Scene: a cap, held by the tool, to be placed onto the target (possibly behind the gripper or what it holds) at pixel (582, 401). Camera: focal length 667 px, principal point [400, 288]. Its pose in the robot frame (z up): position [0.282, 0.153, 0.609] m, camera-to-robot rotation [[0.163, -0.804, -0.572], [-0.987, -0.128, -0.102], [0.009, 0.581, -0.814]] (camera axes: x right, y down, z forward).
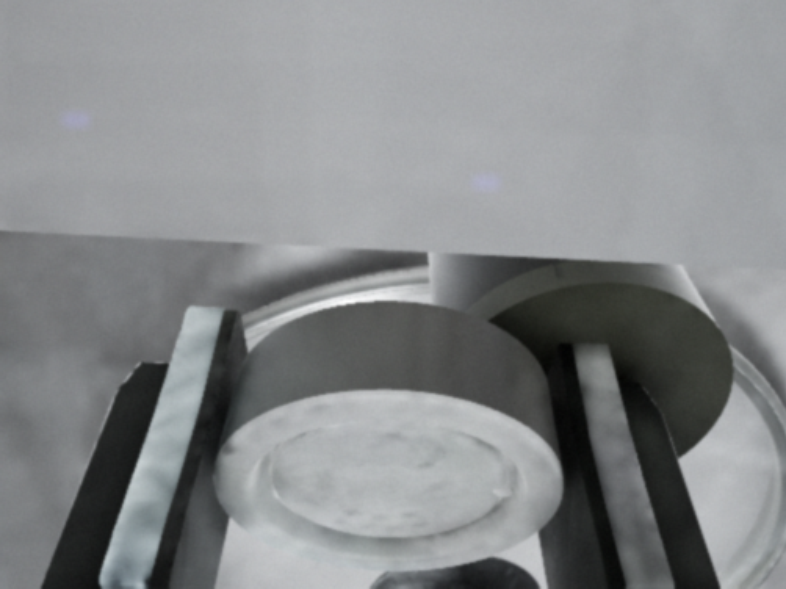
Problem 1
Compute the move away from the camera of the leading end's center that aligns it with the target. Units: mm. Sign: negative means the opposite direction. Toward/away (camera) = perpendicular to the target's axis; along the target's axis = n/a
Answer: 8.1
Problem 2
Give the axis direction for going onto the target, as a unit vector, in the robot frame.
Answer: [0.00, 0.00, -1.00]
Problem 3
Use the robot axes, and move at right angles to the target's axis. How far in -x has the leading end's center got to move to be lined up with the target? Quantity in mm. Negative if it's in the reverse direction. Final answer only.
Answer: -1.2
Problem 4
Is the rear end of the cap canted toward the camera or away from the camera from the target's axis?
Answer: Away
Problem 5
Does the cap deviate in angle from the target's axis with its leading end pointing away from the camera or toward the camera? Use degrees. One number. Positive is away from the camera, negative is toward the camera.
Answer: -9
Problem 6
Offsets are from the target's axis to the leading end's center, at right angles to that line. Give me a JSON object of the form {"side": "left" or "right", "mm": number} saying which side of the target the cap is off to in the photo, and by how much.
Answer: {"side": "left", "mm": 25.3}
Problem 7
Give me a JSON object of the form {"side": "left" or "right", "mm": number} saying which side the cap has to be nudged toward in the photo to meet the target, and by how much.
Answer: {"side": "right", "mm": 25.3}
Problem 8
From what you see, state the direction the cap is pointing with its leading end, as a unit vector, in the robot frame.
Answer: [0.16, 0.00, -0.99]
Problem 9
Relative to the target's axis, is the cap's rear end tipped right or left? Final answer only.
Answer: Left
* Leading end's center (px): [392, 408]
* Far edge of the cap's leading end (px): [419, 485]
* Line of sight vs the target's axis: 47°
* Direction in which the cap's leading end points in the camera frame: [0.01, -0.70, 0.71]
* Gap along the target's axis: 4.1 mm
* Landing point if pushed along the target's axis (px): [392, 386]
